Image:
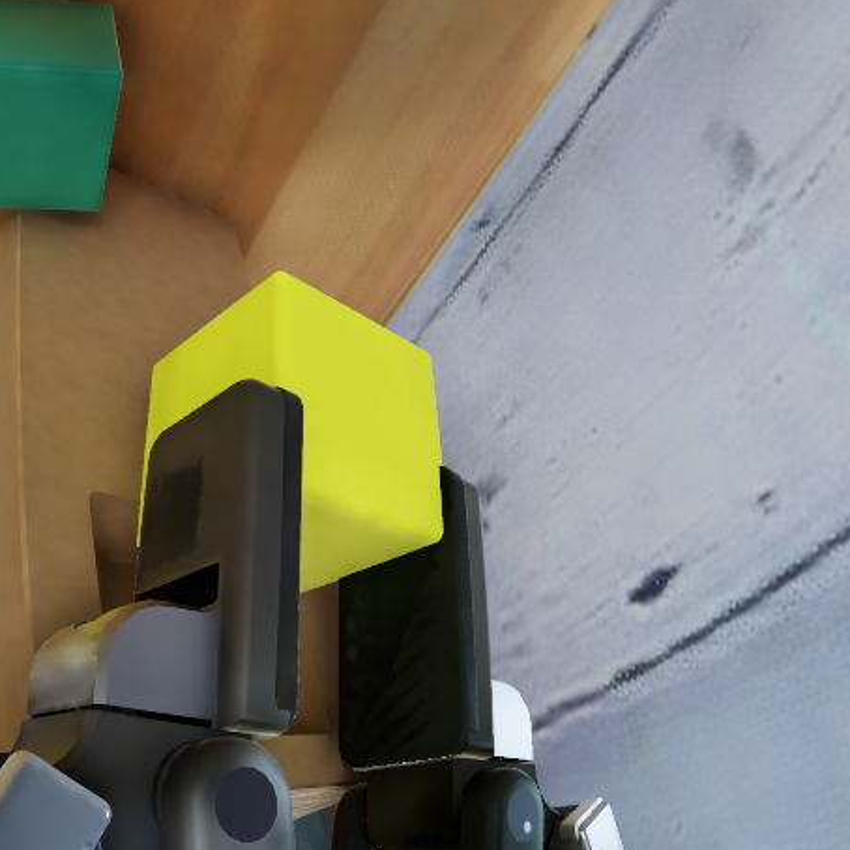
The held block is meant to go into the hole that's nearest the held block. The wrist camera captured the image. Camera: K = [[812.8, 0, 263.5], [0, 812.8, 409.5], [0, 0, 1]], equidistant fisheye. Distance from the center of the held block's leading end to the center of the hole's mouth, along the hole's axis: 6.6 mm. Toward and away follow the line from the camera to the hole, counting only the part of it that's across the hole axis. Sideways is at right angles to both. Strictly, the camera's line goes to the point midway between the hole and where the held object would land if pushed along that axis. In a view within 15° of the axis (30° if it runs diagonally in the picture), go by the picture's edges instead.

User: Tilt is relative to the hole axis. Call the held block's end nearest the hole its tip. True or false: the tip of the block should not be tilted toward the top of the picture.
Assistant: True
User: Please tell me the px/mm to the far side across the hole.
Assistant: 5.1
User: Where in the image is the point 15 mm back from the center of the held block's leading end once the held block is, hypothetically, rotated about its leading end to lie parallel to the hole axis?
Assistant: [288, 423]
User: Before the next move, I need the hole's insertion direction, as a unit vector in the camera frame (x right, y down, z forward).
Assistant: [-0.60, 0.58, 0.55]
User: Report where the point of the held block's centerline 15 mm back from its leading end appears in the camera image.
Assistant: [293, 446]
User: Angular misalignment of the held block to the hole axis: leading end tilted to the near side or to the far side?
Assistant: Far side
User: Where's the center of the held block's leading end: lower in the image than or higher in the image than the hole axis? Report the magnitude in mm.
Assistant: 13.5 mm higher
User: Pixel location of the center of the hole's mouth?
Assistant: [211, 617]
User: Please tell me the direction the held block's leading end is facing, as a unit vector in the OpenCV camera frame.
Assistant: [-0.64, 0.38, 0.67]
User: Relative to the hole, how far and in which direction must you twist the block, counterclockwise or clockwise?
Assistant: Twist it 5° counterclockwise.
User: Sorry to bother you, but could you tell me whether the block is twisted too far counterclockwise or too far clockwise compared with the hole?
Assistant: Clockwise
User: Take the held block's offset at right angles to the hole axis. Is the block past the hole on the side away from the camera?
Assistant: Yes
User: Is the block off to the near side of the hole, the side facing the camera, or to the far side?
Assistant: far
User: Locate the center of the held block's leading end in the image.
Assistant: [225, 481]
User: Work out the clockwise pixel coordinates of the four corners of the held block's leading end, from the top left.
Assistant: [150, 363], [299, 426], [300, 596], [133, 550]
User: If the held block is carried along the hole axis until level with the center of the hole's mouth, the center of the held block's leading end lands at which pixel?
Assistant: [201, 504]
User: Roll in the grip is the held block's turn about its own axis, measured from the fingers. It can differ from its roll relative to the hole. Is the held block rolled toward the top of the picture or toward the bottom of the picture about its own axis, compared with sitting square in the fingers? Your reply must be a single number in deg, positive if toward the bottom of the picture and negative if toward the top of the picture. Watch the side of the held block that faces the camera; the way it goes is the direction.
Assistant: +1
